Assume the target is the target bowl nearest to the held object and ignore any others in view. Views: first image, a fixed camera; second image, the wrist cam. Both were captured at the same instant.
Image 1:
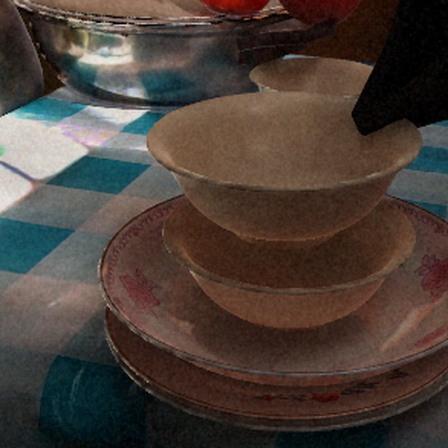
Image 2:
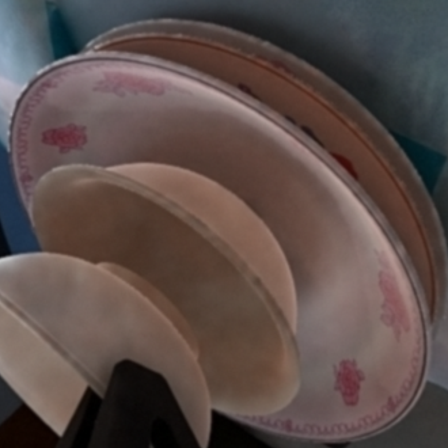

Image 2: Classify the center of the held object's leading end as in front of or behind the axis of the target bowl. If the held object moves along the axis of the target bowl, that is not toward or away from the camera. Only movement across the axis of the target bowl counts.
behind

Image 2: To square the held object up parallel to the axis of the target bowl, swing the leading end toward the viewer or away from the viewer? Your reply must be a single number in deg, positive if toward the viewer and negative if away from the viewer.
-1

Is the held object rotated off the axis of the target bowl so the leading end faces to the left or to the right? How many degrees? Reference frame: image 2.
1° right
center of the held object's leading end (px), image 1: x=285, y=223
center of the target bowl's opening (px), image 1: x=291, y=226
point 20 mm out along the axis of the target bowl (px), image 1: x=292, y=186
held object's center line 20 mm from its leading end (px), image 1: x=285, y=183
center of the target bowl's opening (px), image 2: x=151, y=305
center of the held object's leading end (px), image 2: x=143, y=315
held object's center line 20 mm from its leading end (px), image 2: x=104, y=355
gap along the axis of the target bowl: 2.9 mm
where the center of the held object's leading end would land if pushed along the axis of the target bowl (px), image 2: x=148, y=309
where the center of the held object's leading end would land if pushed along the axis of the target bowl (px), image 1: x=285, y=229
